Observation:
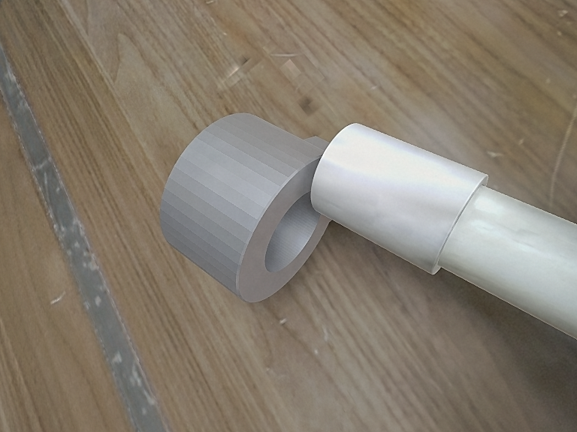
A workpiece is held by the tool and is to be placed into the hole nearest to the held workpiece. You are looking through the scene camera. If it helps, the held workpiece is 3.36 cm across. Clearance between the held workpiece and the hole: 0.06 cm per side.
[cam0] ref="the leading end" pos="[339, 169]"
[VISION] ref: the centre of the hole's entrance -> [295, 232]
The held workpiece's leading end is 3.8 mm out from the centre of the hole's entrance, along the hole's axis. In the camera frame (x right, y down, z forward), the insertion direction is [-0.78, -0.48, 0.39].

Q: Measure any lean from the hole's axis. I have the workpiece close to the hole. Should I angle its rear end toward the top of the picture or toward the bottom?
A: Bottom
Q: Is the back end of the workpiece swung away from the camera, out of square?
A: No
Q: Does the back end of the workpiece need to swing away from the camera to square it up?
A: Yes
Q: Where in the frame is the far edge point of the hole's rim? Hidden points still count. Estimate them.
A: [310, 236]
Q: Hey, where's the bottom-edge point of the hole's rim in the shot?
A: [272, 272]
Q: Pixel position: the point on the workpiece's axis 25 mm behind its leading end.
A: [403, 199]
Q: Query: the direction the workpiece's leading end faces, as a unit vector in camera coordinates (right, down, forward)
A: [-0.77, -0.45, 0.46]
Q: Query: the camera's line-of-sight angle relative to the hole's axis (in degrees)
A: 69
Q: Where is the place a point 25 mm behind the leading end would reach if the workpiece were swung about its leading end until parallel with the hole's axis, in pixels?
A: [403, 202]
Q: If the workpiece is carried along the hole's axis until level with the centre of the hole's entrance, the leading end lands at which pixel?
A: [330, 164]
